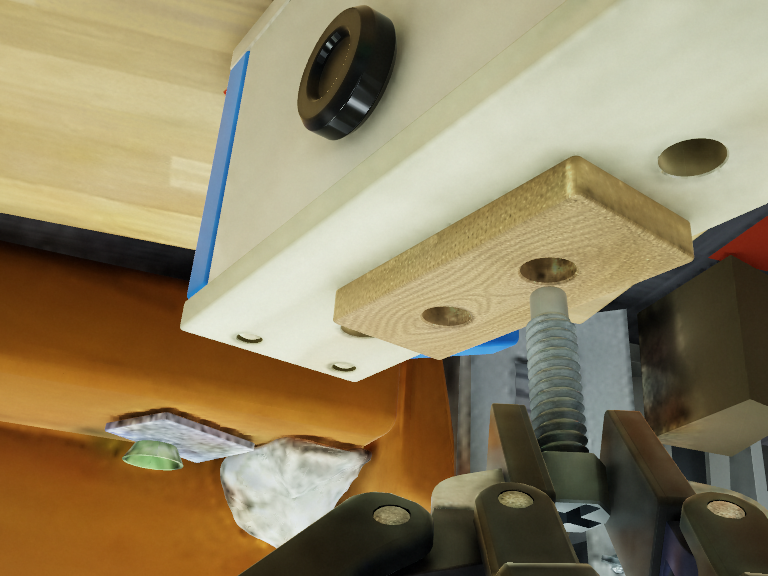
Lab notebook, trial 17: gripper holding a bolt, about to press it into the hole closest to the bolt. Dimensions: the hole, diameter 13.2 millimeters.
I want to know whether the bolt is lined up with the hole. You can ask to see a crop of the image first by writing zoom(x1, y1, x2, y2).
zoom(360, 190, 640, 470)
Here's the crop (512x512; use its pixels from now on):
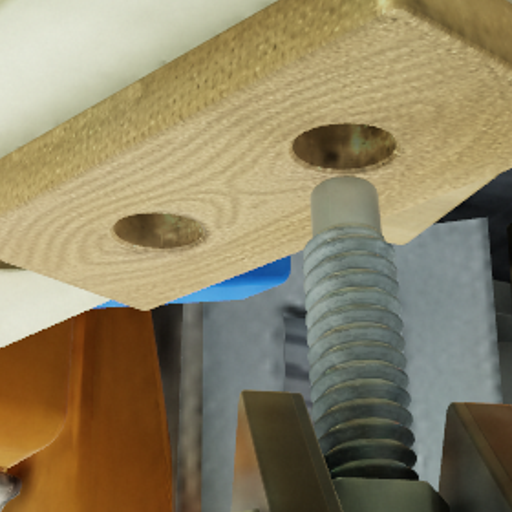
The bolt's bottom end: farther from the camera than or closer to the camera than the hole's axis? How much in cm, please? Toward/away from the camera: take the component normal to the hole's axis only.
Closer, 0.18 cm
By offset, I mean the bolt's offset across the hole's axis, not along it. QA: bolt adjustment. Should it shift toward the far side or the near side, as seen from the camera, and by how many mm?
Far side, 1.8 mm
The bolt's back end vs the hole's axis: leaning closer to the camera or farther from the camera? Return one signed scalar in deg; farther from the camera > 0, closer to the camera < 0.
-8
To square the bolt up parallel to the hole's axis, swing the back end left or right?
Left
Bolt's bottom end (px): (343, 192)
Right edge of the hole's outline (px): (396, 147)
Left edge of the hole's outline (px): (292, 151)
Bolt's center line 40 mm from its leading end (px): (367, 490)
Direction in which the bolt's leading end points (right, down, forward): [0.05, -0.82, 0.57]
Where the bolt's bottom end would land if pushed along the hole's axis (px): (342, 143)
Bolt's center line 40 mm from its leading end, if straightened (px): (352, 508)
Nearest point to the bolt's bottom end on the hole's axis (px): (345, 199)
